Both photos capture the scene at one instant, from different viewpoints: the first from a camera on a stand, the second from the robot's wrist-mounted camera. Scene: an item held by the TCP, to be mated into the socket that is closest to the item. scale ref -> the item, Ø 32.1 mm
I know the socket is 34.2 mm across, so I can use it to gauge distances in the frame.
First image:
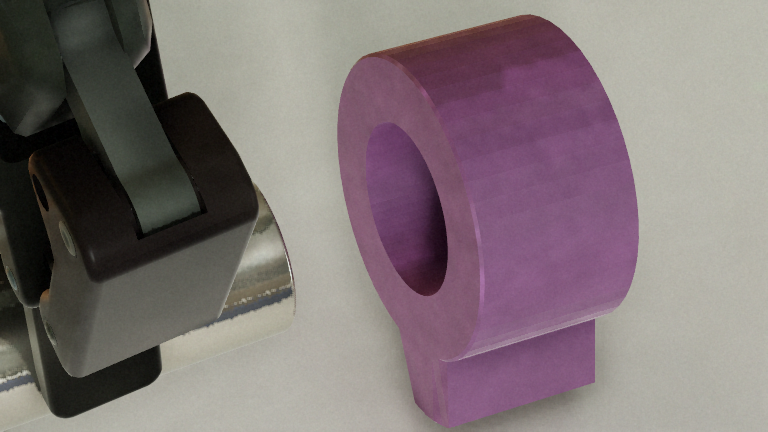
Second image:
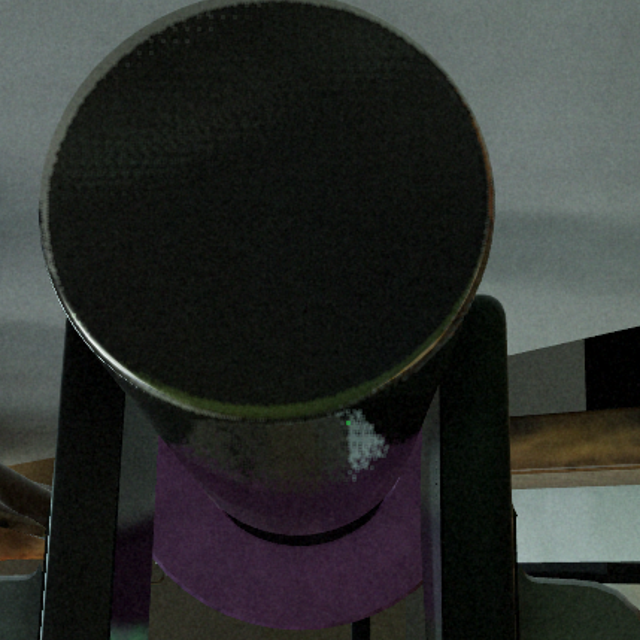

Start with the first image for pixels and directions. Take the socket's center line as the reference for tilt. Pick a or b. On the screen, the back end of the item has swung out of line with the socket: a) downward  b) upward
a

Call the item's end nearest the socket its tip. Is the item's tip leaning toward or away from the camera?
It's leaning toward the camera.

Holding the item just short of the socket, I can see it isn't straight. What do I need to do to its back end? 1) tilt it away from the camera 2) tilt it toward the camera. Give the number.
2

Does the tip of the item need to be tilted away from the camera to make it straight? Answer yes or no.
yes

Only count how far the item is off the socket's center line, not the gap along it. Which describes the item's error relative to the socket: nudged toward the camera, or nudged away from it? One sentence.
It's nudged toward the camera.
